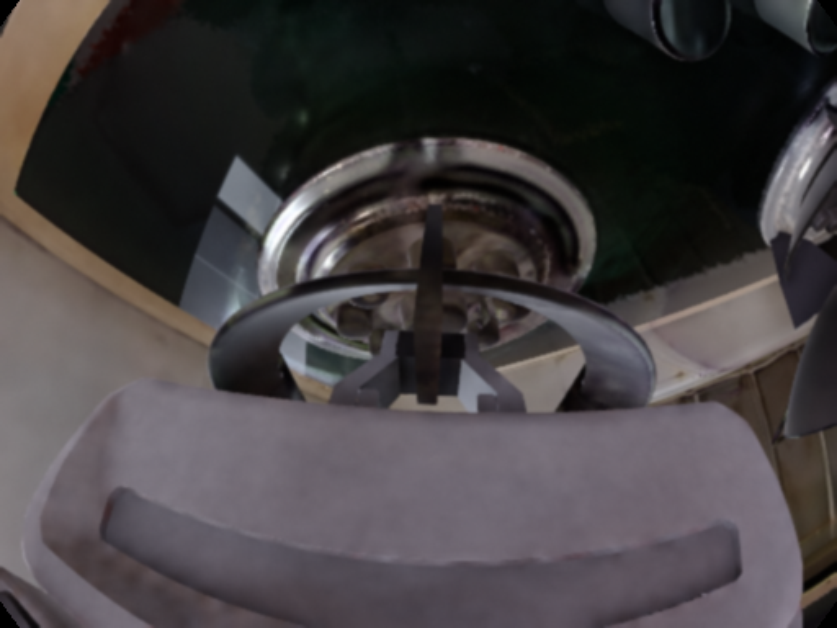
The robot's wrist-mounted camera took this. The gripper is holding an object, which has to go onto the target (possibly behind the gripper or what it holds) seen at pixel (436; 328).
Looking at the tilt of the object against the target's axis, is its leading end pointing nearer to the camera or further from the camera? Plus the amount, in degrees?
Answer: Further, 9.0°
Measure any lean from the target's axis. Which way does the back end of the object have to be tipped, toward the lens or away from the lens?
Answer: Away from the lens
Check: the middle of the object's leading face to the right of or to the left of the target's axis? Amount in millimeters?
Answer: Left, 5 mm
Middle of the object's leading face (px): (432, 361)
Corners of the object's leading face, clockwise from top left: (261, 351), (435, 196), (604, 363), (430, 427)
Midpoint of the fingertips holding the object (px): (431, 344)
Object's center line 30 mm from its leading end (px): (430, 405)
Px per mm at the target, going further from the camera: 0.7
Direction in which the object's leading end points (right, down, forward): [0.06, -0.77, 0.63]
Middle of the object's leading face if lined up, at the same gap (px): (440, 360)
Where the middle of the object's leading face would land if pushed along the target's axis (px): (428, 329)
